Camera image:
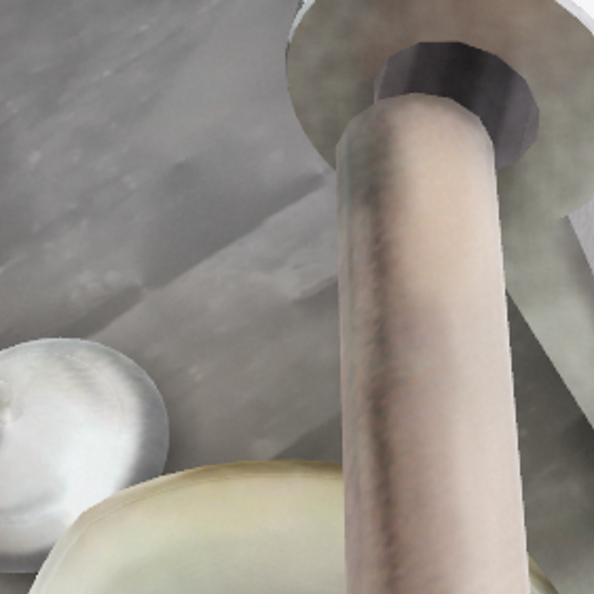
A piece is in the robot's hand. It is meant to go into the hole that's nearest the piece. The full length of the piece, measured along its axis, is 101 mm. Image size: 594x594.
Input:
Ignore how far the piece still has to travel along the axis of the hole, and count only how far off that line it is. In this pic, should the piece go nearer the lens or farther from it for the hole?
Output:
Nearer

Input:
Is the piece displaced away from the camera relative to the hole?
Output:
Yes

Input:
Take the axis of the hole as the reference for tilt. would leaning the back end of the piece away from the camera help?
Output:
yes

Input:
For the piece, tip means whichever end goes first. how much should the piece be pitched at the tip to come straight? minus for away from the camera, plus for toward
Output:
+9°

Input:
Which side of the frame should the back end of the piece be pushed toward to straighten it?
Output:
Left

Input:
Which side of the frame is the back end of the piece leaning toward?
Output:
Right
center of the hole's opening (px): (455, 110)
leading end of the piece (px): (414, 159)
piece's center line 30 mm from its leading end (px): (433, 518)
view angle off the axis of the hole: 48 deg
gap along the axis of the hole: 4.4 mm
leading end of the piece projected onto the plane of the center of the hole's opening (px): (427, 109)
